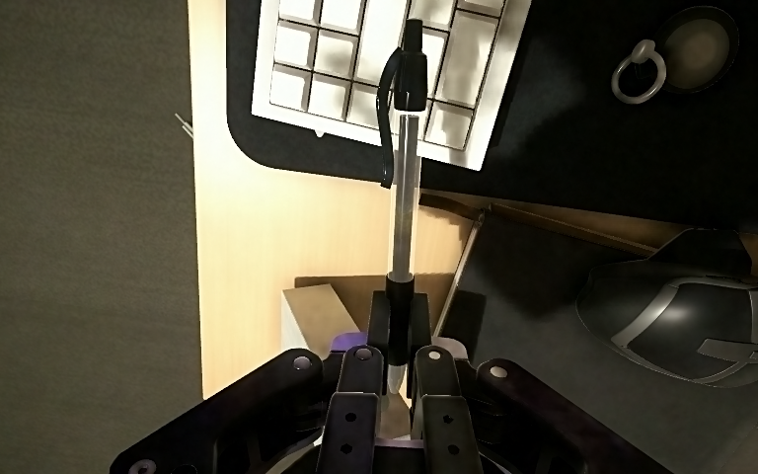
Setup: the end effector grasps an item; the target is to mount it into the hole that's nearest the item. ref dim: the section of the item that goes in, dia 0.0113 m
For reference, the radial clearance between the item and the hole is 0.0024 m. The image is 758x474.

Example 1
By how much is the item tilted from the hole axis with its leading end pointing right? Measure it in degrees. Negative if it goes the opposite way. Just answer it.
+4
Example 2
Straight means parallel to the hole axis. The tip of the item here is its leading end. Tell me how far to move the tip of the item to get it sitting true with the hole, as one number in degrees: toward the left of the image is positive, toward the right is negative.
4°
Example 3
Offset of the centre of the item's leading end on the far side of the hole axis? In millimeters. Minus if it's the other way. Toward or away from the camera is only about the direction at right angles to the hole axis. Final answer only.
-1.8
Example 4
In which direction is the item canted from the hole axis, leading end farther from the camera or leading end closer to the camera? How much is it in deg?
0°
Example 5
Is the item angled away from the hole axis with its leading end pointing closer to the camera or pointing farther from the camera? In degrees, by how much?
0°
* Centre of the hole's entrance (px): (371,400)
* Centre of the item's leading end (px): (394,391)
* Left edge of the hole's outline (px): (352,398)
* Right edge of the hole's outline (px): (389,403)
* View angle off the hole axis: 47°
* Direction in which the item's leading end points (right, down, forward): [-0.03, 0.92, 0.39]
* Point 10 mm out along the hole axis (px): (373,382)
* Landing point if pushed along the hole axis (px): (392,406)
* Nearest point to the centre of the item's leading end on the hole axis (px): (372,385)
